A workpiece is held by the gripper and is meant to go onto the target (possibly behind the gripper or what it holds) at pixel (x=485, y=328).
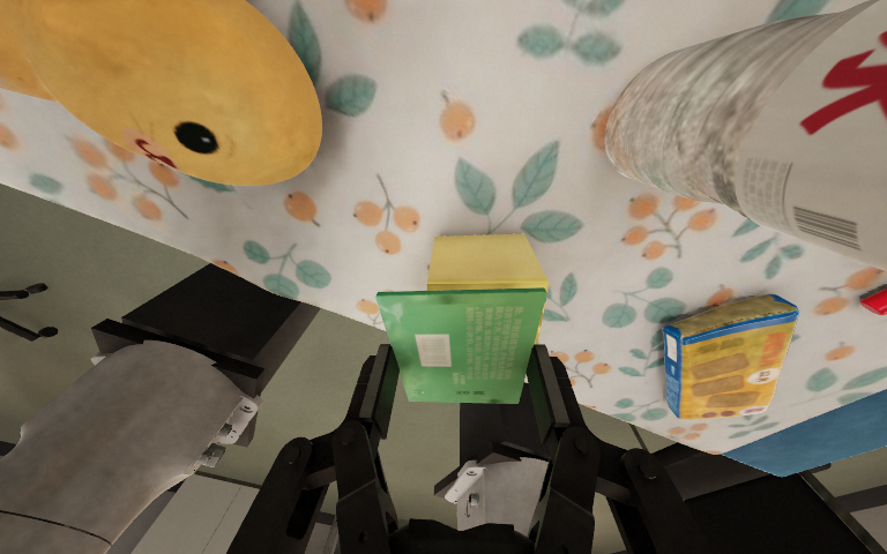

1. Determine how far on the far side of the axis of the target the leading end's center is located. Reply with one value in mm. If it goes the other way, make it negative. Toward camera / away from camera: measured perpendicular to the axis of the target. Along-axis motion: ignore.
-13

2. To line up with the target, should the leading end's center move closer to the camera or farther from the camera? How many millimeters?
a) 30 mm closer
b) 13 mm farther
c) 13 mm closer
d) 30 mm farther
b
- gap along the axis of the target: 33 mm
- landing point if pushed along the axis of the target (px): [460, 313]
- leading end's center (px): [460, 355]

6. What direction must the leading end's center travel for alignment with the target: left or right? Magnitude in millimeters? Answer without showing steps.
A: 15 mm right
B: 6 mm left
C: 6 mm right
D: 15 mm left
A

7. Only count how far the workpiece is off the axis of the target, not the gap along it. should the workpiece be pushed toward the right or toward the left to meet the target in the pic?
toward the right

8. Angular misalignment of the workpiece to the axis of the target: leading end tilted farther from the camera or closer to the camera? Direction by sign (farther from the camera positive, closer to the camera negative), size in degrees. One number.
-7

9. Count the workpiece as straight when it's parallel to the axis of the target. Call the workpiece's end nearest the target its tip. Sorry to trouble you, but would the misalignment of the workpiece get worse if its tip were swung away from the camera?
No
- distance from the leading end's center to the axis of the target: 20 mm
